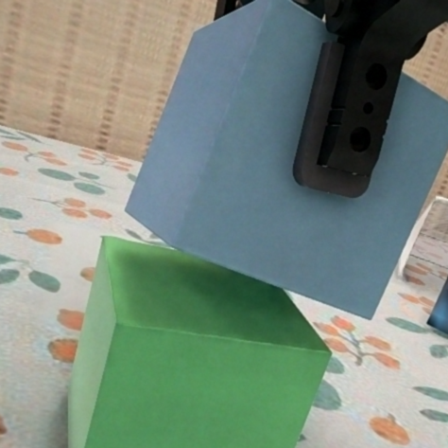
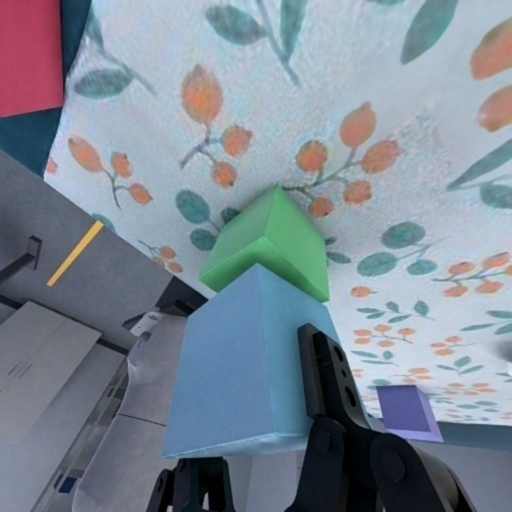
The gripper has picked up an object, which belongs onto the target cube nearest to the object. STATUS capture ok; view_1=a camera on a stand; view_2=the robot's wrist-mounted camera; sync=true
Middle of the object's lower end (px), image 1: (237, 261)
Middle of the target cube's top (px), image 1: (208, 288)
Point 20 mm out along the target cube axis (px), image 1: (224, 235)
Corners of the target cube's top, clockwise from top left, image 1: (102, 234), (267, 267), (335, 352), (115, 321)
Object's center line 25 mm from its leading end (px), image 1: (265, 193)
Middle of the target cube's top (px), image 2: (260, 289)
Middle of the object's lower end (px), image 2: (258, 311)
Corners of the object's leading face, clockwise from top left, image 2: (187, 316), (256, 261), (327, 306), (259, 342)
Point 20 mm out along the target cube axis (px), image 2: (255, 314)
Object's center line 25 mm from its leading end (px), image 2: (261, 347)
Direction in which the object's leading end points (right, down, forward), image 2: [-0.07, -0.68, 0.73]
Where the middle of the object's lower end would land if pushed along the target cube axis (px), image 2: (261, 295)
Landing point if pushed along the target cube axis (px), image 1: (226, 296)
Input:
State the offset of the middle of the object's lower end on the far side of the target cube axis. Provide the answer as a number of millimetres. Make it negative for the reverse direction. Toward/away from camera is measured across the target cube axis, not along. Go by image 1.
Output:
-2.3
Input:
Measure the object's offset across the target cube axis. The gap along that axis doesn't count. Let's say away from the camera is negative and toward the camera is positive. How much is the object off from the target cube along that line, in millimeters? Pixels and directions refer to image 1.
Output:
+2.3 mm
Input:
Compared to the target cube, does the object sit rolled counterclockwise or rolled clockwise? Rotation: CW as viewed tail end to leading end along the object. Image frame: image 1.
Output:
Counterclockwise
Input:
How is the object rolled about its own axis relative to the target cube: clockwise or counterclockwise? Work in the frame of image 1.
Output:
Counterclockwise
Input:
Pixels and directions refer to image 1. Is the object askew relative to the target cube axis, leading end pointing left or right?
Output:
Left
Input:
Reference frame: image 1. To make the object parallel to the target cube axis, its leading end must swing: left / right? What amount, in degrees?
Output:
5° right
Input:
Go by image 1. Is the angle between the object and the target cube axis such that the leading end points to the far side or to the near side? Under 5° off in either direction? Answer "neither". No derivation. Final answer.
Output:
Near side
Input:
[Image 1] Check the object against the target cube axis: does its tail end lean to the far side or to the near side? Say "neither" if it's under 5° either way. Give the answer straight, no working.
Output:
Far side
